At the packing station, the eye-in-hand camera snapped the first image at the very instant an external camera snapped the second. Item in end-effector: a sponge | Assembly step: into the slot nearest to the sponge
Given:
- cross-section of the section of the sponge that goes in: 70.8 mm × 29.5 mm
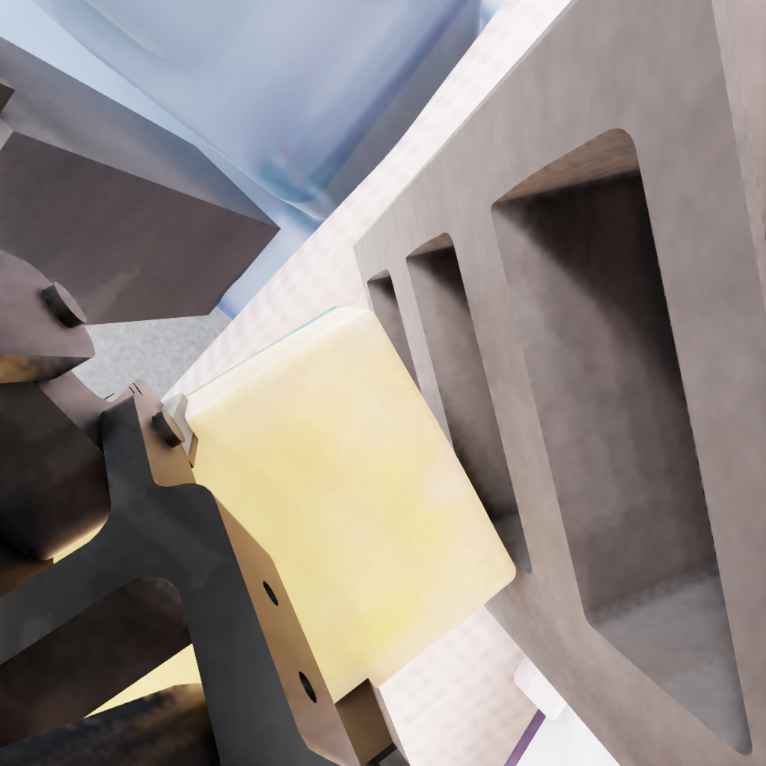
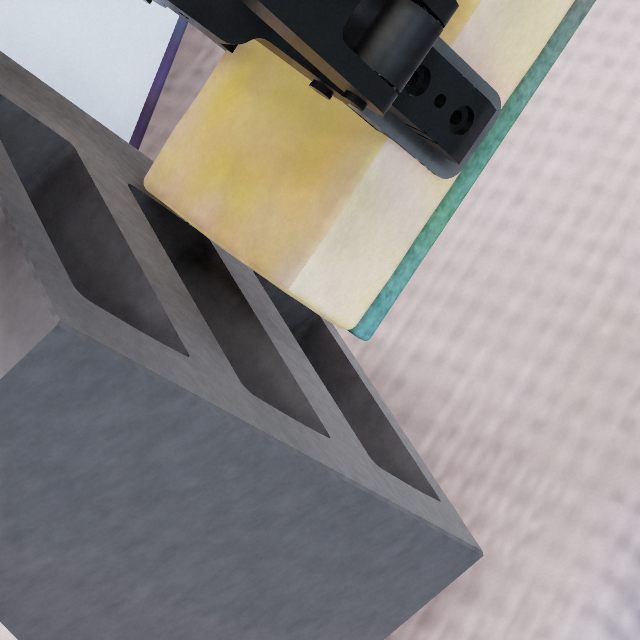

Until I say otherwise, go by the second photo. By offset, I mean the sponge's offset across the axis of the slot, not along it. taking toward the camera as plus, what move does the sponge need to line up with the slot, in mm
+2 mm
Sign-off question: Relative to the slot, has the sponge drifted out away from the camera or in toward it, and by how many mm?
Out away from the camera, 2 mm
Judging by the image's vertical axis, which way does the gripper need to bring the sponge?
Down
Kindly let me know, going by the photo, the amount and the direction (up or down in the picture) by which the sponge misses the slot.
Up, 4 mm
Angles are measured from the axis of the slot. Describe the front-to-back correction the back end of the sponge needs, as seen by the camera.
Leaning toward the camera
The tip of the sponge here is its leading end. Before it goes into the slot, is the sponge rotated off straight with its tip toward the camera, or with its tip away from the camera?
It's rotated with its tip toward the camera.
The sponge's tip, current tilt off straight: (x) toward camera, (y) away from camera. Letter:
x
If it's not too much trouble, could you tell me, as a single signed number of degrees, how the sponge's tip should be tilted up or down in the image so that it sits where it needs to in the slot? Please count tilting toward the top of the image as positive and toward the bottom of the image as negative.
+13.3°
